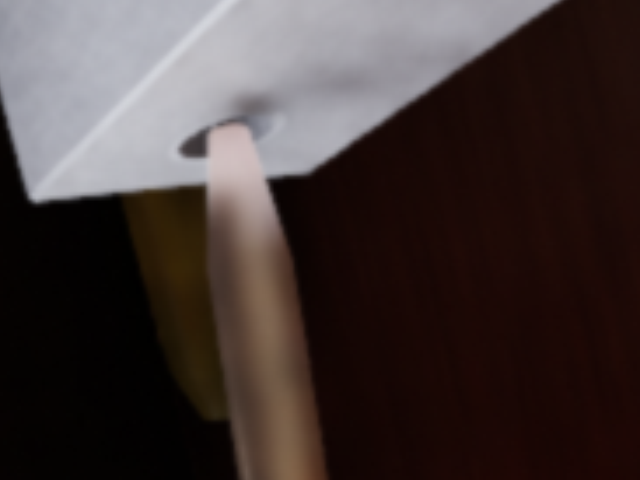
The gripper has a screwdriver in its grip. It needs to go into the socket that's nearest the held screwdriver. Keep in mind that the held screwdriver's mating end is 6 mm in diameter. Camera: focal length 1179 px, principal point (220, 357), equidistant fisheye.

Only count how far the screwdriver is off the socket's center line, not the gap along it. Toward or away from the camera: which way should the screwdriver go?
Away from the camera
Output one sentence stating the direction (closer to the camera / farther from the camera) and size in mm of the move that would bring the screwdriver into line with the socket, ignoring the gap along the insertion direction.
Move it 6.4 mm farther from the camera.
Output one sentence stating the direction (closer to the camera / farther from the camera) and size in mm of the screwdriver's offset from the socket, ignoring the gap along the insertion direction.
The screwdriver is 6.4 mm closer to the camera.
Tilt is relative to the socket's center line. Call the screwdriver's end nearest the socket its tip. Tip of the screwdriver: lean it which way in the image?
Left
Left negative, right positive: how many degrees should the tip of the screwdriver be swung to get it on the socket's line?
-8°
